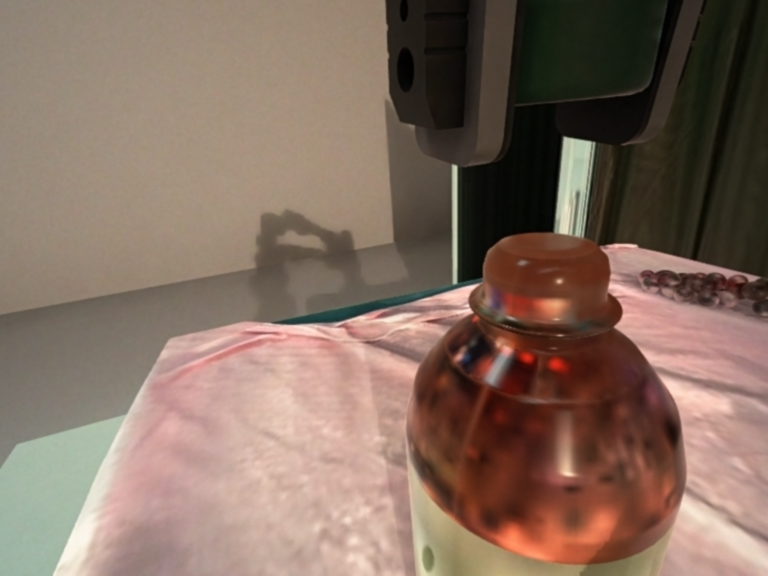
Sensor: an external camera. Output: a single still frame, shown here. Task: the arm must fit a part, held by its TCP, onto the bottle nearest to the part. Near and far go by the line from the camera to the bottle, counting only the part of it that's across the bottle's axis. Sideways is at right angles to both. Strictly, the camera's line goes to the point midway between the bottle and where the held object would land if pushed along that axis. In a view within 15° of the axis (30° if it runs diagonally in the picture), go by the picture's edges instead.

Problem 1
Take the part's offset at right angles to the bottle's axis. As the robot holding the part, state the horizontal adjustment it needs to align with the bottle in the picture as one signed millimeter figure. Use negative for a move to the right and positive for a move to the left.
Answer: -2 mm

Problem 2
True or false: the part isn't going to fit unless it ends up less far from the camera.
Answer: False

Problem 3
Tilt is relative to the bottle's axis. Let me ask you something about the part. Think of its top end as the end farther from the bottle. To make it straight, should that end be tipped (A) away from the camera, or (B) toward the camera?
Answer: A

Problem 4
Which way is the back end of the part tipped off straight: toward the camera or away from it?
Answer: The back end is tipped toward the camera.

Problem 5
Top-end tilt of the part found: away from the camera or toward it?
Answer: The top end is tilted 3° toward the camera.
